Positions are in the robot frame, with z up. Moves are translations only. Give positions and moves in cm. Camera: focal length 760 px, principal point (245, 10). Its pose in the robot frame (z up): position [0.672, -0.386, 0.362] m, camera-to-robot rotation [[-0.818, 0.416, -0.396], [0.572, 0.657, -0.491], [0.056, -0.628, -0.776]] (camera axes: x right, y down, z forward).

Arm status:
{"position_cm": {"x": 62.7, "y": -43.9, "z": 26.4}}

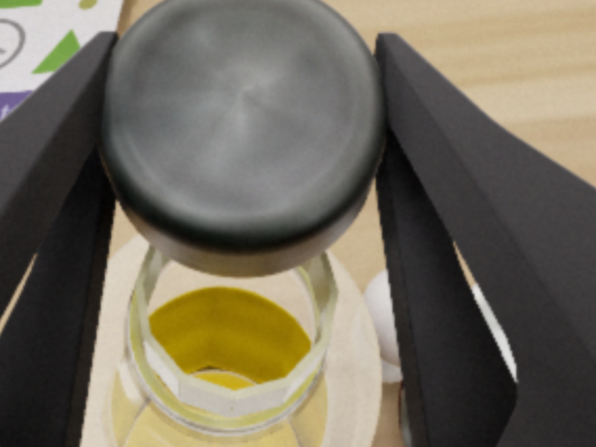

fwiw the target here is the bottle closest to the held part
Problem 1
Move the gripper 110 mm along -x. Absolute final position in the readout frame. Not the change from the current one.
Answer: {"x": 51.7, "y": -43.9, "z": 26.4}
